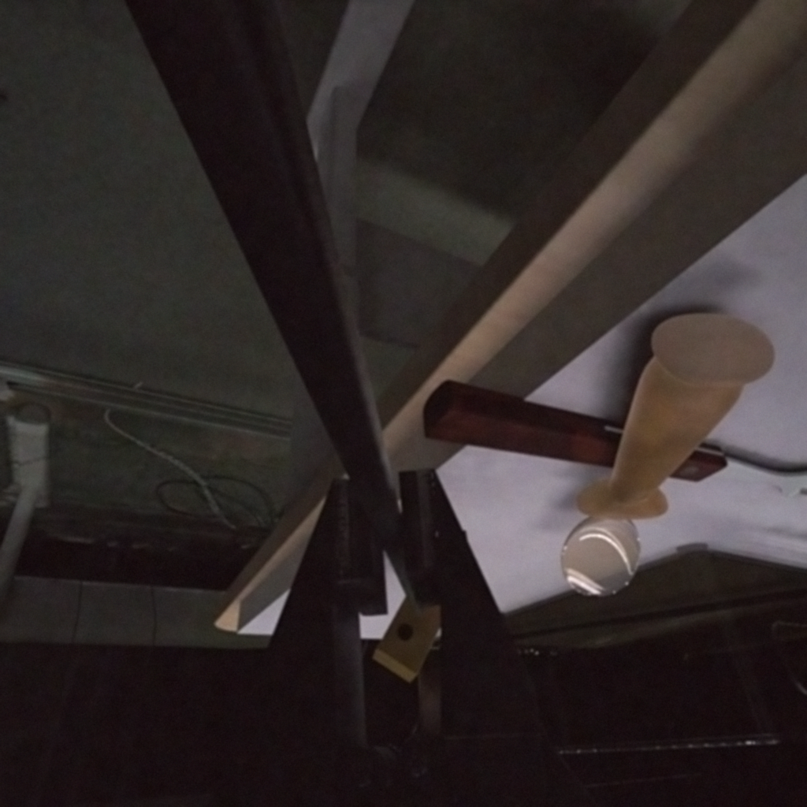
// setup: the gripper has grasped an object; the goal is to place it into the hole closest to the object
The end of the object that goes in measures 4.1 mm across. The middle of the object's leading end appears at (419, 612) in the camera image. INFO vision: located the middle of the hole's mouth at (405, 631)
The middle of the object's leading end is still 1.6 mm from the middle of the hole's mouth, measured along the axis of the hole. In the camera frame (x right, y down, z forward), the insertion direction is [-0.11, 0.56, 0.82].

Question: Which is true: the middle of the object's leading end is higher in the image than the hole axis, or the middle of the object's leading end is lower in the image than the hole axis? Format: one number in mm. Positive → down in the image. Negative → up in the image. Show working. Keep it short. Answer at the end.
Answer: Leading end at (419, 612), hole at (405, 631)
Gap along the axis ≈ 1.6 mm
Pushed straight in, it lands at (418, 613)
Its miss has a component of 18.9 px up in the image
Scale that way ≈ 2.61 px/mm
Offset = 18.9 / 2.61 = 7.2 mm
=> -7.2
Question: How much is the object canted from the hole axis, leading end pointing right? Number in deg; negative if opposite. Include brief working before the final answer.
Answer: Leading end at (419, 612)
50 mm back along its center line: (412, 592)
If it were straight, that would be at (439, 576)
The difference has a component of 27.0 px left
At about 3.03 px/mm, that's 27.0 / 3.03 = 8.9 mm
Its tail end leans asin(8.9 / 50) = 10° that way, so its leading end points right
=> 10
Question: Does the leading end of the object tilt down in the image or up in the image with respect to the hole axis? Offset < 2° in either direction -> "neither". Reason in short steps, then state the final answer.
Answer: Leading end at (419, 612)
50 mm back along its center line: (412, 592)
If it were straight, that would be at (439, 576)
The difference has a component of 15.3 px down in the image
At about 3.12 px/mm, that's 15.3 / 3.12 = 4.9 mm
Its tail end leans asin(4.9 / 50) = 6° that way, so its leading end points up in the image
=> up
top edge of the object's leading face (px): (419, 607)
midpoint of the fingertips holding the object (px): (391, 503)
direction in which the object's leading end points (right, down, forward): [0.07, 0.48, 0.87]
